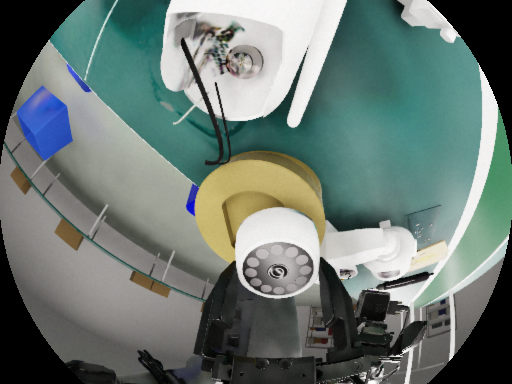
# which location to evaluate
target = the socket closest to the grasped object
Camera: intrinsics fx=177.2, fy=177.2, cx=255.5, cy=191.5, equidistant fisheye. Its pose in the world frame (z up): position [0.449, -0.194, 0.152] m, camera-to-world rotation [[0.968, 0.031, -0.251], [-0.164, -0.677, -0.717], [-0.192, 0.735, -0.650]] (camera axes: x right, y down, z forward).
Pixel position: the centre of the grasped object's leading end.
(278, 250)
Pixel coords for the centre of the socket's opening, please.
(254, 228)
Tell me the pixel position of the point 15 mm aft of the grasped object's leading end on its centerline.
(278, 261)
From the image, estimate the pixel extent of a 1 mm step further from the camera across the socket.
0.8
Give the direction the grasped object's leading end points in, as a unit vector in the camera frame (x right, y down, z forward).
[0.11, -0.25, 0.96]
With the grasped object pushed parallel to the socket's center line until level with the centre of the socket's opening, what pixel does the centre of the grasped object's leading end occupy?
(281, 232)
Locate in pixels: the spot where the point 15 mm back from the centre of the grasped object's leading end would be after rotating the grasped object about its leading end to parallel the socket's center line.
(275, 263)
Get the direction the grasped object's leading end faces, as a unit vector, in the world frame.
[-0.15, -0.54, -0.83]
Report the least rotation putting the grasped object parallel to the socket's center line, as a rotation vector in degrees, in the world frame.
[9, -8, 3]
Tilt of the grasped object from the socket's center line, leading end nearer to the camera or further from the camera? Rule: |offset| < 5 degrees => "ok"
further
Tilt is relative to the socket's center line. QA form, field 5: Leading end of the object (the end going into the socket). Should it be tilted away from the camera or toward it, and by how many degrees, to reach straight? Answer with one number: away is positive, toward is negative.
-11°
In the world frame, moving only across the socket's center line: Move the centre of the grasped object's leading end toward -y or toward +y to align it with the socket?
+y
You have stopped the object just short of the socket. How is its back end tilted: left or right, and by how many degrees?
Right, 6°
